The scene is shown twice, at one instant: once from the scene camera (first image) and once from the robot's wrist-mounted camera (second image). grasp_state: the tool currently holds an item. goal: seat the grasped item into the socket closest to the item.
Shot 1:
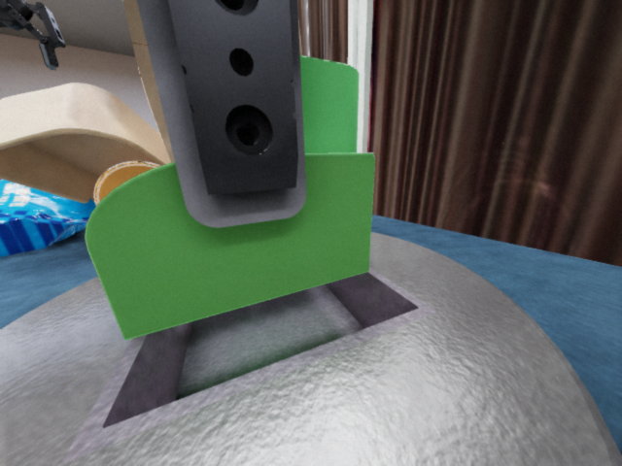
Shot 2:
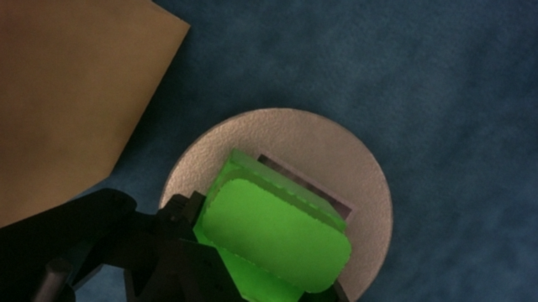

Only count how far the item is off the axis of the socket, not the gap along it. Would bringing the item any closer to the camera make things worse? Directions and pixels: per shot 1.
No
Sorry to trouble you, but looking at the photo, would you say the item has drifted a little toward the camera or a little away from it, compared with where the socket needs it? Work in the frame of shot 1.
away
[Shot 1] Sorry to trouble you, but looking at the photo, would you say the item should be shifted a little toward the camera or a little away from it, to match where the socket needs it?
toward
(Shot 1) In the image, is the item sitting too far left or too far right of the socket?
Left
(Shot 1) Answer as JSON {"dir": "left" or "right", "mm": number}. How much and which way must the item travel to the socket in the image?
{"dir": "right", "mm": 5}
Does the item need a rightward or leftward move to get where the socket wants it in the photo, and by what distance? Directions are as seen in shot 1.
Rightward, 5 mm
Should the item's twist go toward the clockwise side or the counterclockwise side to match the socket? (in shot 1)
clockwise
